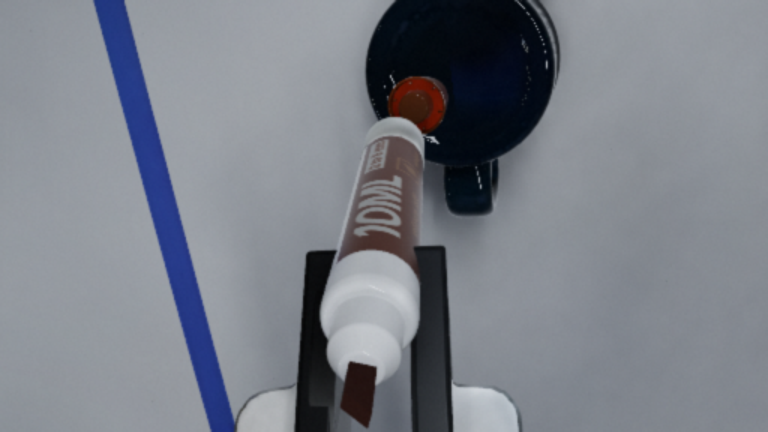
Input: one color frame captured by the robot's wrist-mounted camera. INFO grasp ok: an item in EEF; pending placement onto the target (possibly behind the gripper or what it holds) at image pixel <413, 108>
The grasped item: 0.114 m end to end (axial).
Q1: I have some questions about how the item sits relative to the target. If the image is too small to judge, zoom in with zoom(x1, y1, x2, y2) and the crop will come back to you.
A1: zoom(320, 60, 480, 220)
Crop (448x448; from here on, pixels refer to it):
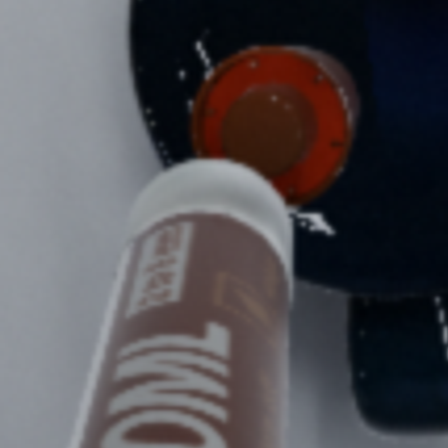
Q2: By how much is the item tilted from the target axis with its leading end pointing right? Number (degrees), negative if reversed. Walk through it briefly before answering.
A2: Leading end at (210, 238)
30 mm back along its center line: (194, 346)
If it were straight, that would be at (142, 299)
The difference has a component of 49.9 px right
At about 10.61 px/mm, that's 49.9 / 10.61 = 4.7 mm
Its rear end leans asin(4.7 / 30) = 9° that way, so its leading end points left
=> -9
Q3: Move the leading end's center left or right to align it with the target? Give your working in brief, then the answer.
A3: Leading end at (210, 238), target at (261, 135)
Gap along the axis ≈ 15.4 mm
Pushed straight on, it lands at (237, 213)
Its miss has a component of 23.1 px left
Scale that way ≈ 8.61 px/mm
Offset = 23.1 / 8.61 = 2.7 mm
=> right
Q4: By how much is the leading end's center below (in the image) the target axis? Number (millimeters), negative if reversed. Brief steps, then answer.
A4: Leading end at (210, 238), target at (261, 135)
Gap along the axis ≈ 15.4 mm
Pushed straight on, it lands at (237, 213)
Its miss has a component of 78.1 px down in the image
Scale that way ≈ 8.74 px/mm
Offset = 78.1 / 8.74 = 8.9 mm
=> 8.9
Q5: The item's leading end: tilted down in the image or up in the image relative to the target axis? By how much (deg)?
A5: up, 8 degrees
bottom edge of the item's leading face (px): (210, 315)
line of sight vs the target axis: 13 degrees
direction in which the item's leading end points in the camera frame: [0.06, -0.43, 0.90]
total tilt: 12 degrees
